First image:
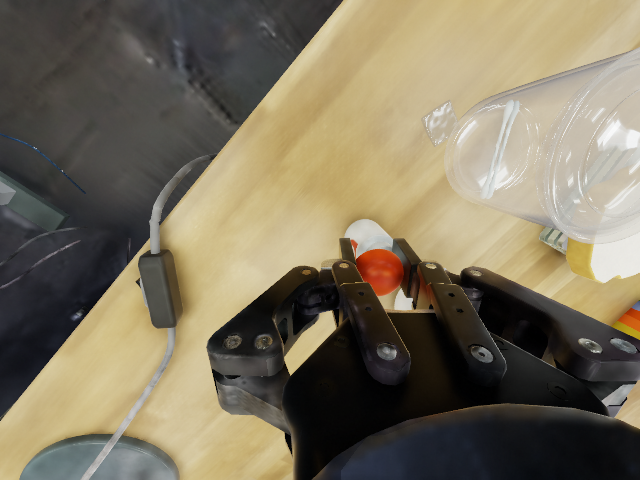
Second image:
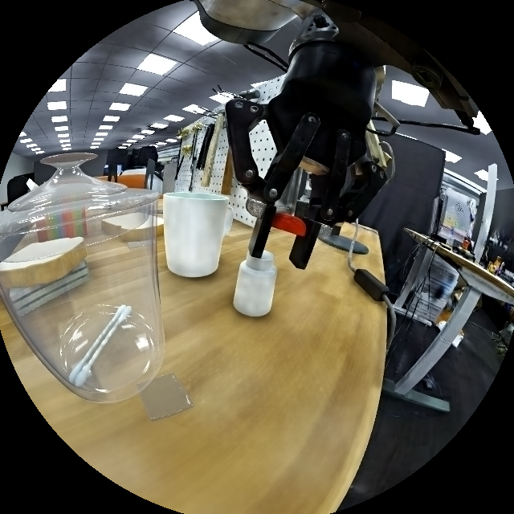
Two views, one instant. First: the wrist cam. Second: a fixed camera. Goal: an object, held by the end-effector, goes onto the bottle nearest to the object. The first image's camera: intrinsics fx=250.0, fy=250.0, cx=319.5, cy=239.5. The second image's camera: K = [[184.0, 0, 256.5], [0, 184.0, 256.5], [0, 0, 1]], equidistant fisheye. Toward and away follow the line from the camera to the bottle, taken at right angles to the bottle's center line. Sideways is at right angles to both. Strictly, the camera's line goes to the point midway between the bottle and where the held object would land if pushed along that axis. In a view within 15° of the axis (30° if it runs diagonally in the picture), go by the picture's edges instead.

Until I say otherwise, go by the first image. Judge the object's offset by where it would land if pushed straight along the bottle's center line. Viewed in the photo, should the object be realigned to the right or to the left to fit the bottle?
Right
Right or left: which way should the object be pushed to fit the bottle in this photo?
It should be pushed to the right.
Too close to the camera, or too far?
Too close.
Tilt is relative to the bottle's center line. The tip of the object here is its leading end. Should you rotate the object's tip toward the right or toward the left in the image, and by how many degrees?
Toward the left, 11.8°
